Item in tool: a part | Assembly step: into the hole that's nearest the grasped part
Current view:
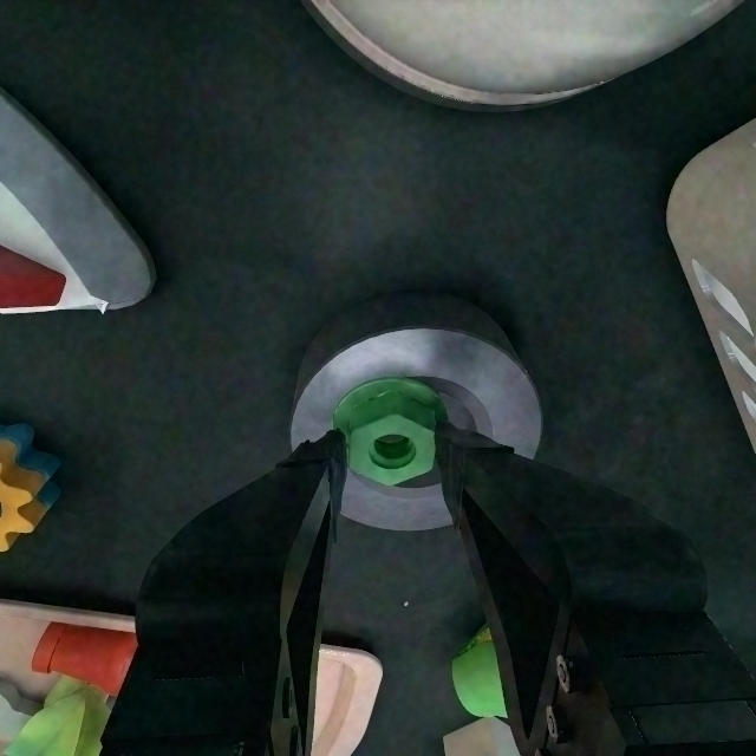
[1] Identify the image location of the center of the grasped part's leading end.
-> [390, 423]

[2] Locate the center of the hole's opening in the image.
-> [416, 442]

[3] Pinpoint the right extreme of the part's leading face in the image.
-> [448, 416]

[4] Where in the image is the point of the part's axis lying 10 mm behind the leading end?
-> [391, 446]

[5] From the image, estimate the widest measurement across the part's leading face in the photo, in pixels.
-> 116 px

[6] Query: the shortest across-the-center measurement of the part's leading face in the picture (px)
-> 89 px

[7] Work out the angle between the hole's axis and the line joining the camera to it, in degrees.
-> 38°

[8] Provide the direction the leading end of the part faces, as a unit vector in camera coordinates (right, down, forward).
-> [-0.03, -0.57, 0.82]

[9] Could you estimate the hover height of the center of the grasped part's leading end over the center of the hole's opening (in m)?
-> 0.002 m

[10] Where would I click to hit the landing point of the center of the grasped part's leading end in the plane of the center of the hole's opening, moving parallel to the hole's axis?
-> [389, 419]

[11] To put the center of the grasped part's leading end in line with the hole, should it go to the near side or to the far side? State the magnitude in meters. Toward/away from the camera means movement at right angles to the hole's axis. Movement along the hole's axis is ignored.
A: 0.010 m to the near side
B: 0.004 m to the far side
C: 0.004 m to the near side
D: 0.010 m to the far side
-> D

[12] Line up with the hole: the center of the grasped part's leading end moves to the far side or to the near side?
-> far side

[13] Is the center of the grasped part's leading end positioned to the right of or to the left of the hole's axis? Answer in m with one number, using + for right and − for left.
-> -0.007

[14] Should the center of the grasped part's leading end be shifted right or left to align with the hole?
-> right

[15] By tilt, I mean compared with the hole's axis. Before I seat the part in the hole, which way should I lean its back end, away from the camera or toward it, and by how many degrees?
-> Toward the camera, by 4 degrees.

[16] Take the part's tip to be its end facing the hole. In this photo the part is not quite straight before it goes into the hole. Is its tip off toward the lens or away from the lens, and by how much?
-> Toward the lens, 4°
